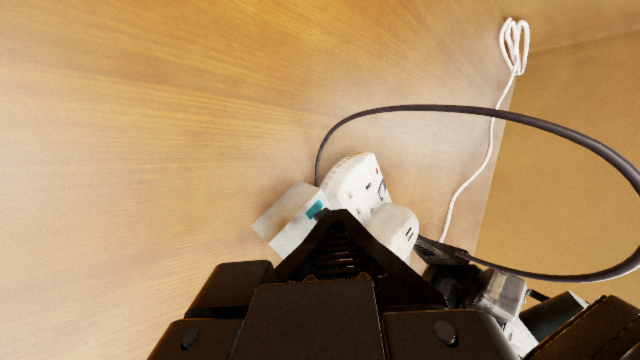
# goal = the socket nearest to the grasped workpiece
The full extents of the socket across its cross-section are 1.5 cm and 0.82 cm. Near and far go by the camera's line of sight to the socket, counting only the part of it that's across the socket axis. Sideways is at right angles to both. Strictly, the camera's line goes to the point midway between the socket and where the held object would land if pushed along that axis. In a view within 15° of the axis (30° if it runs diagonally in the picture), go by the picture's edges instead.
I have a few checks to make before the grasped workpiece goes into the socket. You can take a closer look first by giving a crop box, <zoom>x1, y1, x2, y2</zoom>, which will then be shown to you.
<zoom>260, 150, 360, 250</zoom>
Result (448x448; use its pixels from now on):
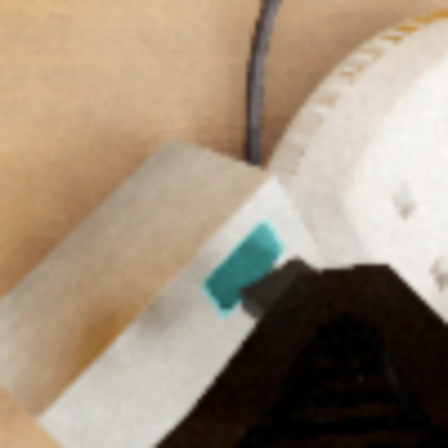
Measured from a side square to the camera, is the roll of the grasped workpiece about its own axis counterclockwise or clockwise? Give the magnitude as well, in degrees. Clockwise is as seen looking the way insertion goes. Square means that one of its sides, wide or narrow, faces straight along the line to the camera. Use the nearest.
clockwise, 32.3°
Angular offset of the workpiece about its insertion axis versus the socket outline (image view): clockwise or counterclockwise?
clockwise
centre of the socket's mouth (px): [244, 267]
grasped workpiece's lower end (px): [270, 283]
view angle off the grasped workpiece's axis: 44.3°
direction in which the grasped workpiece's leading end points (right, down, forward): [-0.58, -0.27, 0.77]
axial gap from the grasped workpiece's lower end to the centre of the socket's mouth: 4.9 mm
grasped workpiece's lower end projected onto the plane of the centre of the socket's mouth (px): [251, 274]
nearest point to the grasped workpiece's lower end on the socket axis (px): [263, 276]
